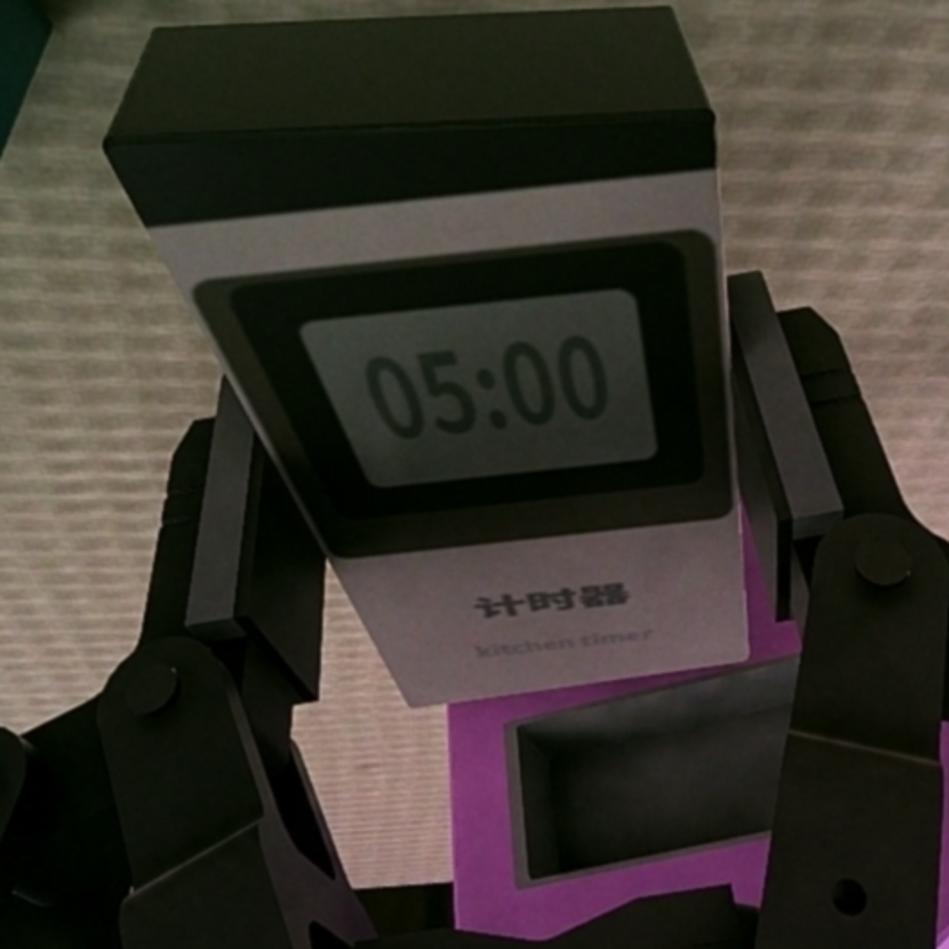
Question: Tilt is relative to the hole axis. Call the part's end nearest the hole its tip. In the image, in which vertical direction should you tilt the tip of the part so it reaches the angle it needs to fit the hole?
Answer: Up
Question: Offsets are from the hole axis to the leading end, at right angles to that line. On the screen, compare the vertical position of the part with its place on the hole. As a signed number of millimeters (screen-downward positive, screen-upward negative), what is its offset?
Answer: -17 mm
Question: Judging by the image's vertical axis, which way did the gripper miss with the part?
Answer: Up
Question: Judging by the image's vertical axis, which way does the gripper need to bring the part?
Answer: Down
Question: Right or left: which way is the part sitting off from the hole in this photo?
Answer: left
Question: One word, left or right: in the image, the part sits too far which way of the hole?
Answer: left
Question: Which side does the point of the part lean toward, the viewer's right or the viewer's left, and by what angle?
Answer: The viewer's left, 11°
